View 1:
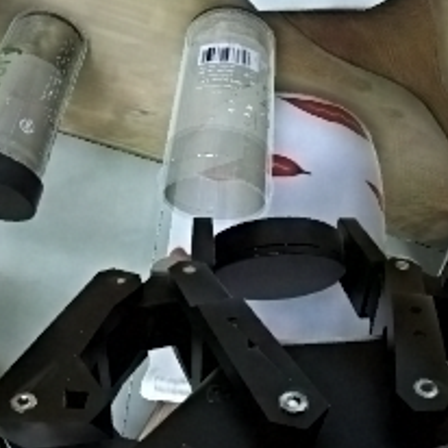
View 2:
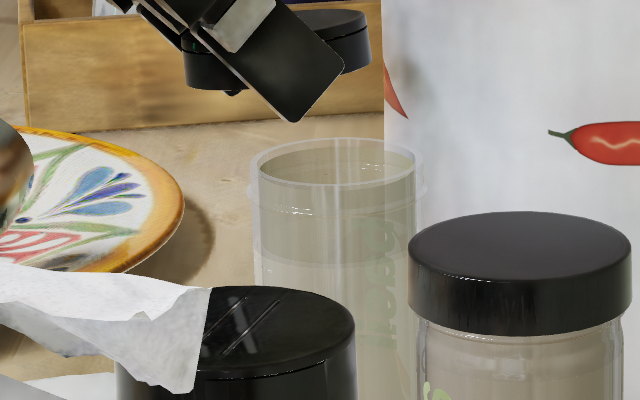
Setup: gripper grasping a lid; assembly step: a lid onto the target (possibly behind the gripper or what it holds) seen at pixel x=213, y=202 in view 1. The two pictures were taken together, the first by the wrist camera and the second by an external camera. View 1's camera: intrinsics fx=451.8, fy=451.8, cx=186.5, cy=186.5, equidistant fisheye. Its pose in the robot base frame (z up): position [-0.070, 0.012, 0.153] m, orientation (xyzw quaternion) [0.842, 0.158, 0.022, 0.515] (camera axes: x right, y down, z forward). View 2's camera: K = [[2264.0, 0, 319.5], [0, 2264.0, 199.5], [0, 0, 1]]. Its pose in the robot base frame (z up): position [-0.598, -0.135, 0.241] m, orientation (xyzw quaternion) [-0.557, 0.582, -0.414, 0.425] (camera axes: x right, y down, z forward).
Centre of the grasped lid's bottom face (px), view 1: (274, 247)
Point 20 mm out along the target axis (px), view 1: (208, 248)
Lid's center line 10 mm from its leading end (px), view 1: (276, 272)
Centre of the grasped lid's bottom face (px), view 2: (279, 71)
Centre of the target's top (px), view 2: (336, 160)
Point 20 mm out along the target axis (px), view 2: (333, 87)
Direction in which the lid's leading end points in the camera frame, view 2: [0.12, 0.97, 0.21]
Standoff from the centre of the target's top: 19.6 mm
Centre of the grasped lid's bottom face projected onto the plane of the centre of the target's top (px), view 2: (281, 141)
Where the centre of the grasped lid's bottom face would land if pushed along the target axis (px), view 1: (276, 201)

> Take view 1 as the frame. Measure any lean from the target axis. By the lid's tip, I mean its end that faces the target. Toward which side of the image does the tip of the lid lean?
Left

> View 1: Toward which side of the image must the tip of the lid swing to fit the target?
Right

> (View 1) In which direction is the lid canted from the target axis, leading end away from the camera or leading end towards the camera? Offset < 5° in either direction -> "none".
none

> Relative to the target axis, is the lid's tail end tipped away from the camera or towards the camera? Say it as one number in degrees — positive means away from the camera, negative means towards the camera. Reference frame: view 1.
-3

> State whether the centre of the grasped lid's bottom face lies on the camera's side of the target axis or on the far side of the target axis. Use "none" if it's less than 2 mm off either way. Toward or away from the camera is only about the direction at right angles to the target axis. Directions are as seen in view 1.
Camera's side

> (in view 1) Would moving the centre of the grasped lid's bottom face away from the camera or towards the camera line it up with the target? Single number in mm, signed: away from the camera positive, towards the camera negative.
5.6

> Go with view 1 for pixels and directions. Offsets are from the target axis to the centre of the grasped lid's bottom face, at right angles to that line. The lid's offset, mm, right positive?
25.1 mm
